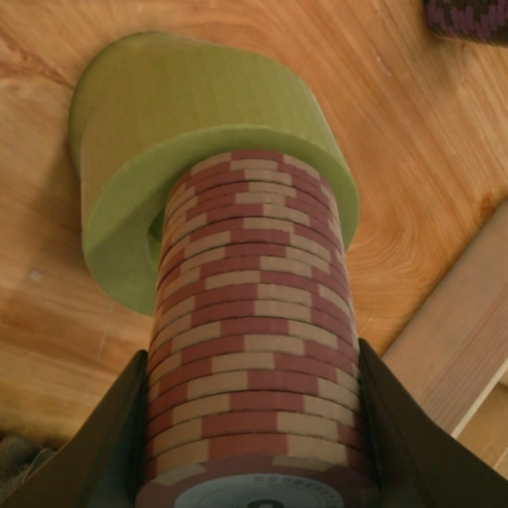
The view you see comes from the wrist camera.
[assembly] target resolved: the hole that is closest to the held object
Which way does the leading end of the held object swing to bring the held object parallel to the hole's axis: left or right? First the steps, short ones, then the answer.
Leading end at [251, 216]
50 mm back along its center line: [256, 414]
If it were straight, that would be at [305, 410]
The difference has a component of 48.6 px left
At about 5.66 px/mm, that's 48.6 / 5.66 = 8.6 mm
Its rear end leans asin(8.6 / 50) = 10° that way, so its leading end points right
Answer: left
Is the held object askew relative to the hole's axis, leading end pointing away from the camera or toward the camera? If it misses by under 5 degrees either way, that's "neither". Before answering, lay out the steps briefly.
If it were straight, the held object would be seen about 46° from end-on
It's seen about 44° from end-on
Its rear end leans 46 - 44 = 2° toward the camera, so its leading end points away from the camera
Answer: neither
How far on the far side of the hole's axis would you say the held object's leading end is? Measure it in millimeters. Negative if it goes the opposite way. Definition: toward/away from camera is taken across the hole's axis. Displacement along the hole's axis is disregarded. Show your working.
Leading end at [251, 216], hole at [226, 241]
Gap along the axis ≈ 7.0 mm
Pushed straight in, it lands at [245, 196]
Its miss has a component of 38.6 px toward the camera
Scale that way ≈ 2.85 px/mm
Offset = 38.6 / 2.85 = 13.5 mm
Answer: -13.5
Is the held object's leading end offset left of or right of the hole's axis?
right
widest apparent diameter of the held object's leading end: 171 px
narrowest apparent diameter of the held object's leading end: 123 px
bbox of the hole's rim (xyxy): [145, 179, 304, 293]
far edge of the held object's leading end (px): [263, 271]
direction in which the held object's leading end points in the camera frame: [-0.02, -0.74, 0.68]
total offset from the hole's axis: 15.4 mm
